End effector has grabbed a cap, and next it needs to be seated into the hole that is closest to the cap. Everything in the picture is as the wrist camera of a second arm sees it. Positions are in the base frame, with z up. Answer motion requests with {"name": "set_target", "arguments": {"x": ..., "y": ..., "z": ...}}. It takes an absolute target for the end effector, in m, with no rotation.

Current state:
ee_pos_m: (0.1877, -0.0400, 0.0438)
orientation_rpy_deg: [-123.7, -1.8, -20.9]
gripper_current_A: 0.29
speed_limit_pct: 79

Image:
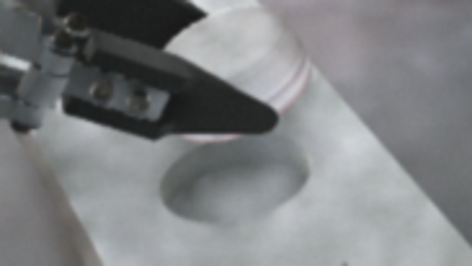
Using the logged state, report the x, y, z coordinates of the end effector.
(0.1877, -0.0400, 0.0438)

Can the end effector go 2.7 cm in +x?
{"name": "set_target", "arguments": {"x": 0.2147, "y": -0.0400, "z": 0.0438}}
